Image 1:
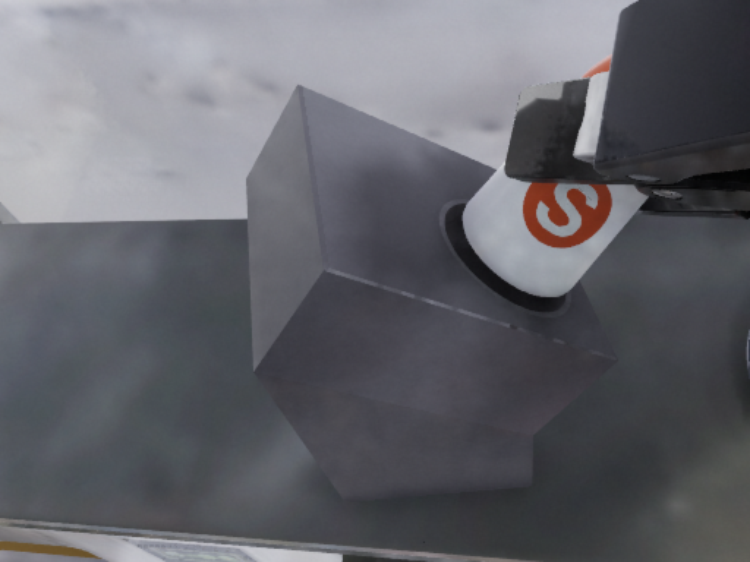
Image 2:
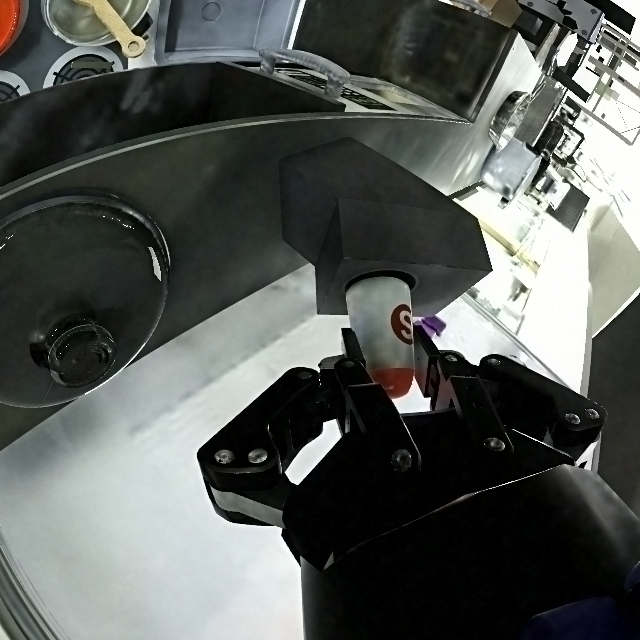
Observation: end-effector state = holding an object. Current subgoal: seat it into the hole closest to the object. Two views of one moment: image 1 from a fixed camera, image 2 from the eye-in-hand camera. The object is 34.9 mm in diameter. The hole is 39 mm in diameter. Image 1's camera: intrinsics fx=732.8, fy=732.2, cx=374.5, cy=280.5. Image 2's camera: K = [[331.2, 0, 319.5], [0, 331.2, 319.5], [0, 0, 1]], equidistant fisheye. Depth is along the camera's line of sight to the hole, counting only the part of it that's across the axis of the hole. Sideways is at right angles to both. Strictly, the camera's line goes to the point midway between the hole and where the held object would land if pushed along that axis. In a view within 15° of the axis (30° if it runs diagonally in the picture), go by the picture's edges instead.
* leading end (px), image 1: [511, 253]
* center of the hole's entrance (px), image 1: [506, 255]
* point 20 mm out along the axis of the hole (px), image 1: [554, 200]
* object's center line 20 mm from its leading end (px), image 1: [559, 198]
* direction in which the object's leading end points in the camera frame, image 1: [-0.50, 0.67, 0.55]
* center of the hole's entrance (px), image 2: [380, 287]
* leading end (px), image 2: [377, 288]
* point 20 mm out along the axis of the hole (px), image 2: [384, 321]
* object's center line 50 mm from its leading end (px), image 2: [386, 380]
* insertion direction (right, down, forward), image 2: [-0.04, -0.94, 0.33]
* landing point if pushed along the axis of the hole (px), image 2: [377, 287]
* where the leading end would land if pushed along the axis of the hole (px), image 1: [510, 255]
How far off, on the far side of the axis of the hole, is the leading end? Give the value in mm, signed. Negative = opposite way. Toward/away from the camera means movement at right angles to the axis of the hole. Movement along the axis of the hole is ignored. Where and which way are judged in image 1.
2
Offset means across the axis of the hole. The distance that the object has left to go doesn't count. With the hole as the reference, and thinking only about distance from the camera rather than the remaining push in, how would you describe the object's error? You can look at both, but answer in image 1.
Further from the camera than the target
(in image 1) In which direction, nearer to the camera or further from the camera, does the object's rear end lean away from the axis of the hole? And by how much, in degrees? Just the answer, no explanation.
0°
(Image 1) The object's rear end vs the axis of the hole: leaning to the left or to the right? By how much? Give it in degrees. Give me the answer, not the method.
0°
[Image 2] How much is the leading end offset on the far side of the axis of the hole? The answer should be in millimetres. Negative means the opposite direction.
0
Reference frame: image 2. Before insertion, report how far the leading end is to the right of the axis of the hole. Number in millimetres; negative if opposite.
-2
